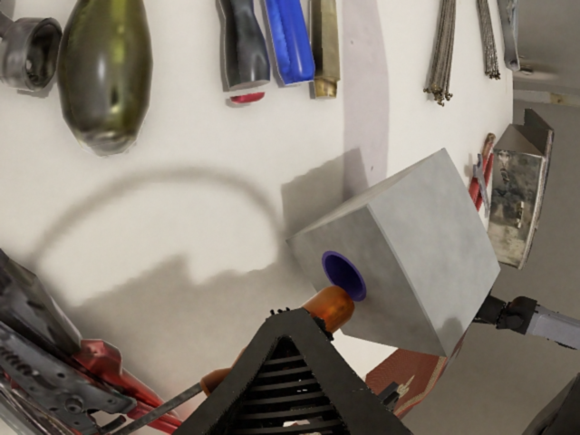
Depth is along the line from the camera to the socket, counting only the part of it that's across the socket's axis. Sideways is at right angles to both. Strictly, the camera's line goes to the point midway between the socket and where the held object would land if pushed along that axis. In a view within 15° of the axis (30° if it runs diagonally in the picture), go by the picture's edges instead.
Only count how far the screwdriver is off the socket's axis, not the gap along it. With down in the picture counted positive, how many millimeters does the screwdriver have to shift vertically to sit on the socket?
-7.2 mm
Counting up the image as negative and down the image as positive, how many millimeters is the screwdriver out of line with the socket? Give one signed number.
+7.2 mm
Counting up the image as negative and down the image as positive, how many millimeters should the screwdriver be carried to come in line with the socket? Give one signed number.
-7.2 mm
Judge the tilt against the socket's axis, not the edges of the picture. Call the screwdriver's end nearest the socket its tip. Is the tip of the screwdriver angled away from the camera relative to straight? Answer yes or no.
no
